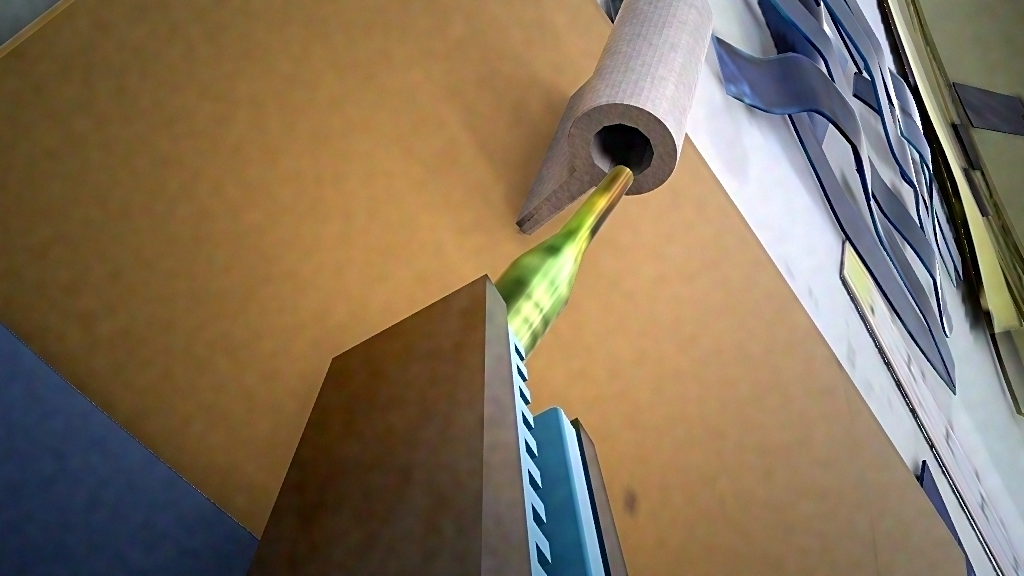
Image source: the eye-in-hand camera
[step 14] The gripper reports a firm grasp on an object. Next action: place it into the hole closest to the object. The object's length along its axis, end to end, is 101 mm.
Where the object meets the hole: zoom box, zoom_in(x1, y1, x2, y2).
zoom_in(440, 50, 750, 360)
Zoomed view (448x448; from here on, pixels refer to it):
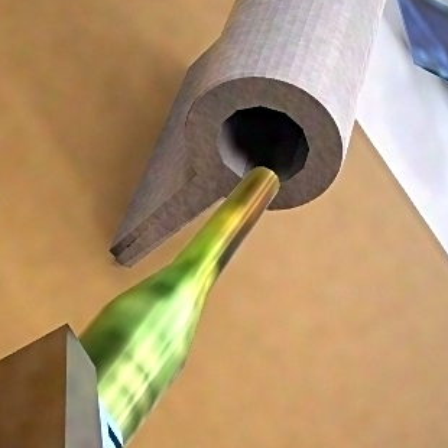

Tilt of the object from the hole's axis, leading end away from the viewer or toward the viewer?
Away

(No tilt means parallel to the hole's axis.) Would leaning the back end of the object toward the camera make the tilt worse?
Yes

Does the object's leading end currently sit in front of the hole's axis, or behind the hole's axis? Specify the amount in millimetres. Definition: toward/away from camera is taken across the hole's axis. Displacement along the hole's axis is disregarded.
In front, 1.1 mm

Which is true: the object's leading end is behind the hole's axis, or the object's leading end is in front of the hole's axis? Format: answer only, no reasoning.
In front

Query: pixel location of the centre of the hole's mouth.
[262, 146]

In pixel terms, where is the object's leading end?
[263, 181]

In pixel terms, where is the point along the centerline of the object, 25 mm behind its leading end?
[143, 336]

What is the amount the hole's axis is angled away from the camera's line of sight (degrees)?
36°

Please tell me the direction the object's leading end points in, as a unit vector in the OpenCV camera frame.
[0.46, -0.57, 0.68]

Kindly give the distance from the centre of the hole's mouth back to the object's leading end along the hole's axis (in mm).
6.6 mm

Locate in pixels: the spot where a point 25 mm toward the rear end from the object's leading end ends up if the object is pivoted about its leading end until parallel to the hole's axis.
[202, 367]

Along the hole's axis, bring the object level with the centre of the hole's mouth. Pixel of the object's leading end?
[277, 140]
